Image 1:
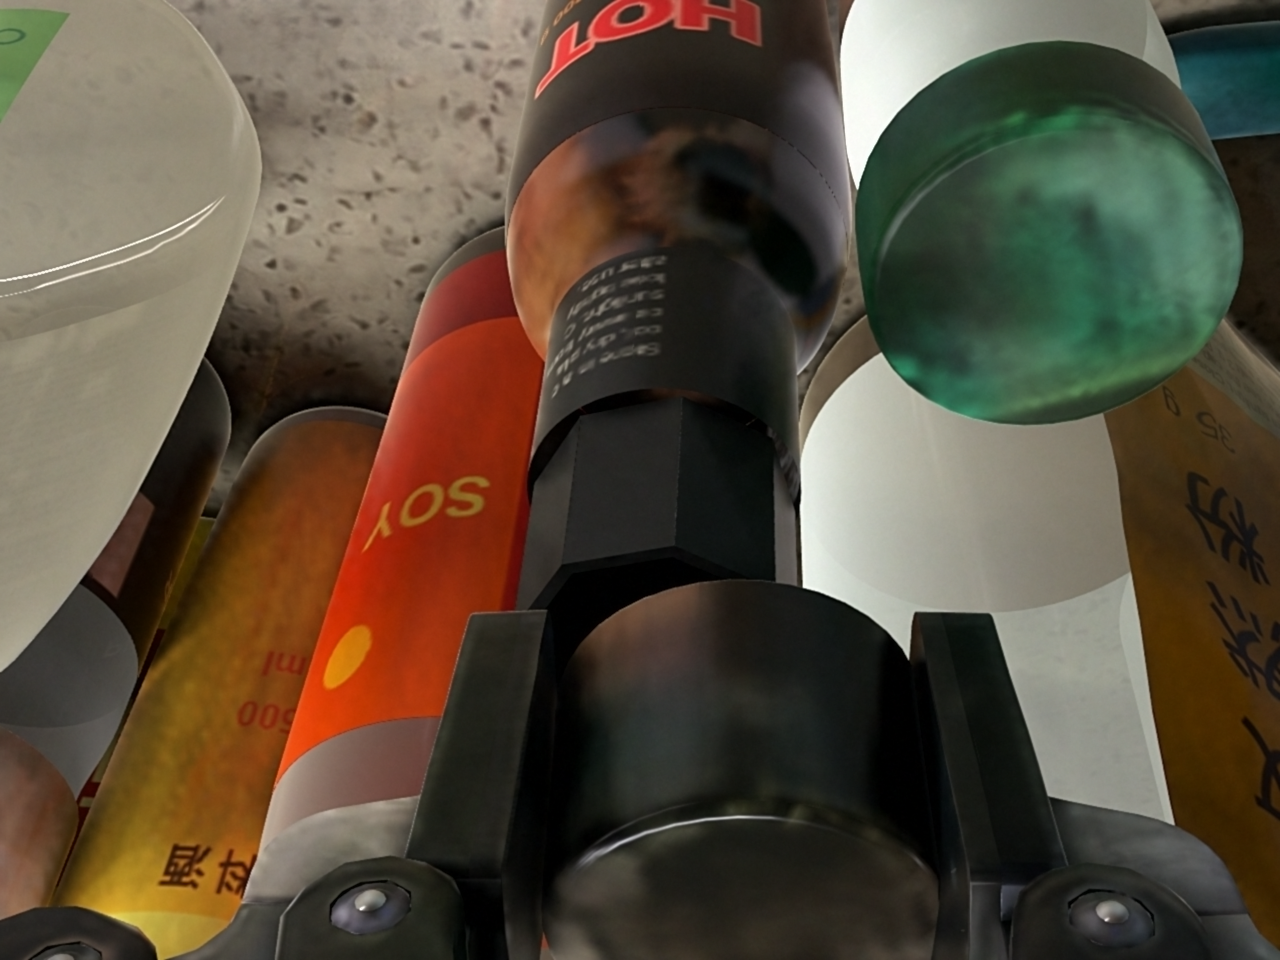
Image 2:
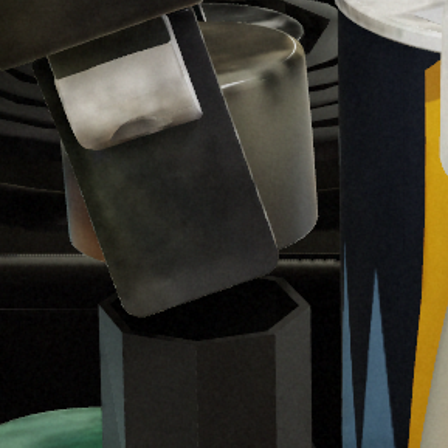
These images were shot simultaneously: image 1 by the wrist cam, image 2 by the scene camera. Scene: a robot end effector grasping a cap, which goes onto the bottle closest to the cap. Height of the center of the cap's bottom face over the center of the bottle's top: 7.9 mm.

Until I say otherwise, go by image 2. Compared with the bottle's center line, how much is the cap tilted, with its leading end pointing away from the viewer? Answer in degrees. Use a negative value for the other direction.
-1

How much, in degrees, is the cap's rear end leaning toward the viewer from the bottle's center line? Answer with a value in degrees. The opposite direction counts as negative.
-1

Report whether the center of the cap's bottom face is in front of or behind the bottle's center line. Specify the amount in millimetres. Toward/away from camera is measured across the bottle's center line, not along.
8.0 mm behind

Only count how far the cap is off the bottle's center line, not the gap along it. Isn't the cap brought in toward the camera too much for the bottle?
No
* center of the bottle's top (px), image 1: [655, 646]
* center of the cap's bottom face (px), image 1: [737, 708]
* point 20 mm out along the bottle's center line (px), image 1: [645, 817]
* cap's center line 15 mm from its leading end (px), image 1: [740, 840]
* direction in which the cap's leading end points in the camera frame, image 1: [0.03, -0.64, 0.77]
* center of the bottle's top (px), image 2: [202, 305]
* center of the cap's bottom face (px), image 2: [194, 228]
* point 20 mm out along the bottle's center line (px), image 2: [199, 164]
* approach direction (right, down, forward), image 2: [0.01, 0.95, 0.32]
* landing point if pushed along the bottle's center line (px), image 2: [195, 283]
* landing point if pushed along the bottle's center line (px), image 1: [738, 644]
